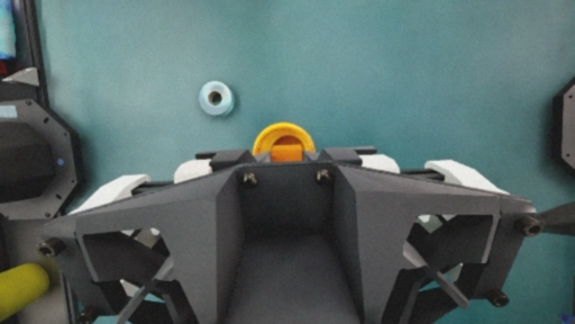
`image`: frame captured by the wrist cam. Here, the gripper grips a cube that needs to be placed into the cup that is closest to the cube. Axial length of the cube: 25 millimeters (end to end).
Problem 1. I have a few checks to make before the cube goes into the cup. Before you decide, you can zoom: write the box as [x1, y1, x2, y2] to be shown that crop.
[230, 100, 350, 220]
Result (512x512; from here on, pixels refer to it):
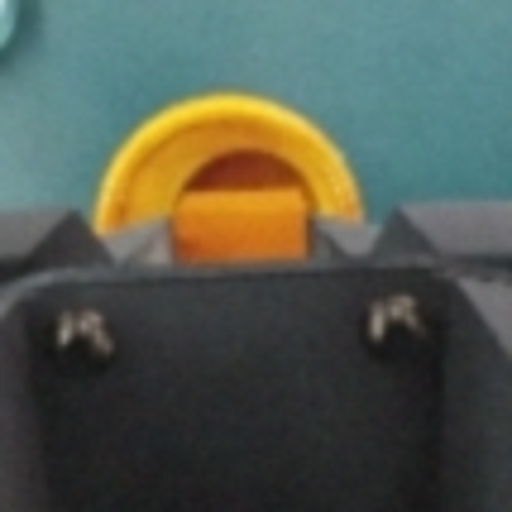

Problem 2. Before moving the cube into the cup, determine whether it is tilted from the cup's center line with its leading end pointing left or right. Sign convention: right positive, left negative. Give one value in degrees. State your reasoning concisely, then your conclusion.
Leading end at (244, 247)
10 mm back along its center line: (243, 257)
If it were straight, that would be at (240, 250)
The difference has a component of 2.9 px right
At about 4.89 px/mm, that's 2.9 / 4.89 = 0.6 mm
Its rear end leans asin(0.6 / 10) = 3° that way, so its leading end points left
Answer: -3

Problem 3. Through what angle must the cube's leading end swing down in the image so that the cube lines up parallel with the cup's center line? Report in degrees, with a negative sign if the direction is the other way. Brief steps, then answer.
Leading end at (244, 247)
10 mm back along its center line: (243, 257)
If it were straight, that would be at (240, 250)
The difference has a component of 7.0 px down in the image
At about 4.9 px/mm, that's 7.0 / 4.9 = 1.4 mm
Its rear end leans asin(1.4 / 10) = 8° that way, so its leading end points up in the image
Answer: 8

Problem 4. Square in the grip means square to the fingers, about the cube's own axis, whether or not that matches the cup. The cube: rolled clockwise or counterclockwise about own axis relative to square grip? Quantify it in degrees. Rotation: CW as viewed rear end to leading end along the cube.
0°

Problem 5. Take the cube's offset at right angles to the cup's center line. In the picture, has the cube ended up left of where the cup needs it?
No

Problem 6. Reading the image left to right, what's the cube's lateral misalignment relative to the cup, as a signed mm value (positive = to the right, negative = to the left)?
+4.2 mm

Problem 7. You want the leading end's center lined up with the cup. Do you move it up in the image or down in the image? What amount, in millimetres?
2.8 mm up
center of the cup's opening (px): (226, 234)
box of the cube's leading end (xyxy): [184, 188, 302, 305]
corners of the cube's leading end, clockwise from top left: (184, 193), (299, 188), (302, 300), (190, 305)

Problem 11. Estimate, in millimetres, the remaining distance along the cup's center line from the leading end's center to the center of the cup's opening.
Hard to tell when looking along the axis: roughly 0 to 18 mm. A side view would help.
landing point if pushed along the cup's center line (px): (245, 247)
